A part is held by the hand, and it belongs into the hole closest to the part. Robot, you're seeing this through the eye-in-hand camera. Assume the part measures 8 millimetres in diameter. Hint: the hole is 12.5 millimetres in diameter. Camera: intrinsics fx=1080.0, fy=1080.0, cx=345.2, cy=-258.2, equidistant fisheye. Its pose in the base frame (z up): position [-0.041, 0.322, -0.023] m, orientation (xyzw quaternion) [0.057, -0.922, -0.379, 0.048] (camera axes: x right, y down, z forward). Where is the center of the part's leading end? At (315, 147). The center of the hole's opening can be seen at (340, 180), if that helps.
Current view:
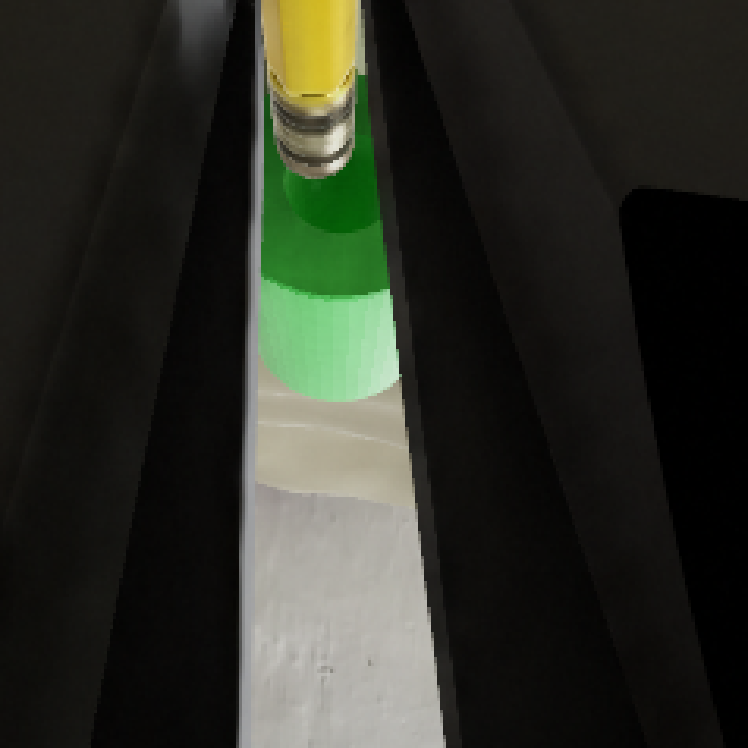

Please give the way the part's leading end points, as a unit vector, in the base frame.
[-0.14, 0.99, 0.01]
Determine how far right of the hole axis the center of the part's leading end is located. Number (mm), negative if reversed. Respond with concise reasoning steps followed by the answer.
Leading end at (315, 147), hole at (340, 180)
Gap along the axis ≈ 9.9 mm
Pushed straight in, it lands at (316, 182)
Its miss has a component of 24.1 px left
Scale that way ≈ 9.07 px/mm
Offset = 24.1 / 9.07 = 2.7 mm
Final answer: -2.7
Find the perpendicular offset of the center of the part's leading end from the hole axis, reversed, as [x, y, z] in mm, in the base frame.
[-2.6, -0.3, -0.1]
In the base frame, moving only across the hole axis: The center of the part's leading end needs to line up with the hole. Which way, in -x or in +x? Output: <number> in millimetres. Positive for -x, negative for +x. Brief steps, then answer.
Move right ≈ 2.7 mm, along [-0.99, -0.13, 0.03]
Move away from the camera ≈ 0.1 mm, along [-0.03, 0.00, -1.00]
x: 2.7 × -0.99 + 0.1 × -0.03 = -2.7 mm
Final answer: +2.7
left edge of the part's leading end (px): (277, 147)
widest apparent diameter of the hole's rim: 113 px
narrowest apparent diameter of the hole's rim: 102 px
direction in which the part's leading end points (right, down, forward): [0.00, 0.71, 0.70]
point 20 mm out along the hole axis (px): (342, 103)
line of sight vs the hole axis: 22°
